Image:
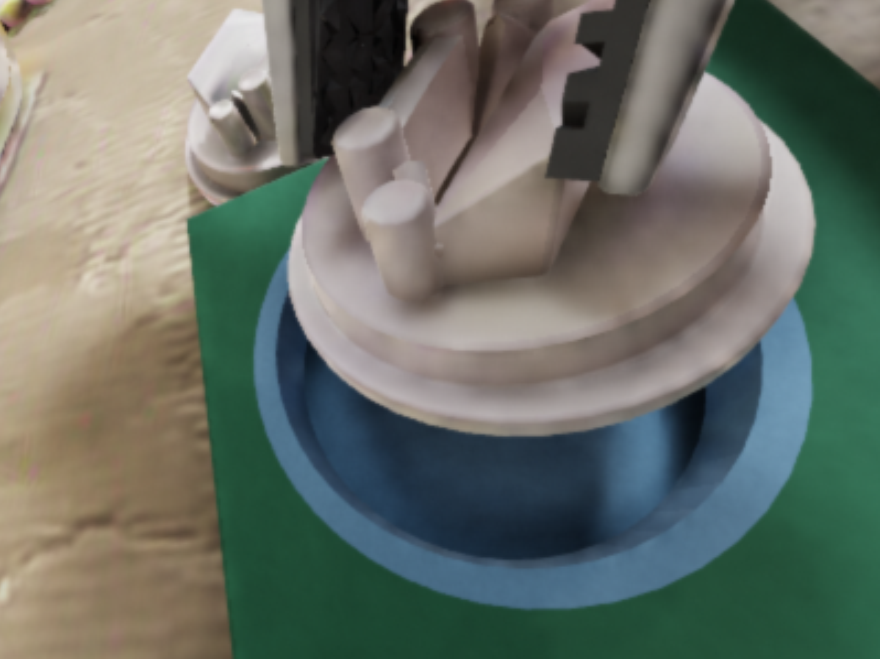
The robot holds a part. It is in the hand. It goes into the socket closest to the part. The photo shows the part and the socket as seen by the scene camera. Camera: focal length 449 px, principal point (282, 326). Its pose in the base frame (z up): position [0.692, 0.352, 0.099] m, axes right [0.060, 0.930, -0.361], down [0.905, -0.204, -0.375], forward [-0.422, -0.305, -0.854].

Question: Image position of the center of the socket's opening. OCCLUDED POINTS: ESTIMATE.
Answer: (473, 327)
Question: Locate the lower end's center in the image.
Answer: (492, 232)
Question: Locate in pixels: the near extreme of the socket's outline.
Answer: (462, 561)
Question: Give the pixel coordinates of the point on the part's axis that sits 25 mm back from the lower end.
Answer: (480, 89)
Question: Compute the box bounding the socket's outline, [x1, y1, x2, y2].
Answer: [275, 155, 762, 568]
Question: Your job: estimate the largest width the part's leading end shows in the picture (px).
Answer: 503 px
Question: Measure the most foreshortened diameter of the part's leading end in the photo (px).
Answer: 341 px
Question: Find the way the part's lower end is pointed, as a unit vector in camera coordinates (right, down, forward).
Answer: [0.40, 0.52, 0.75]
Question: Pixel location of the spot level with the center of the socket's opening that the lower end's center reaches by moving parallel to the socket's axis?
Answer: (489, 262)
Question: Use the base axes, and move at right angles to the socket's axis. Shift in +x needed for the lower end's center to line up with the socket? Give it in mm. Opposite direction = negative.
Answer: +11.5
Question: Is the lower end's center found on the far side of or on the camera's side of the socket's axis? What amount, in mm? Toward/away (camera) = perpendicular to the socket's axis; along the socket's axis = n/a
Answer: far side, 12.5 mm
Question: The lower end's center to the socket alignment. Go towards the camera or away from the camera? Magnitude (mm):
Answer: towards, 12.5 mm
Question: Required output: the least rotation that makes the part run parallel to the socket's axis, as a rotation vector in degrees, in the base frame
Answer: [-2, 10, 0]
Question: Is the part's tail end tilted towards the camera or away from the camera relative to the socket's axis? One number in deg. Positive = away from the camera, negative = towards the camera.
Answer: +9.2
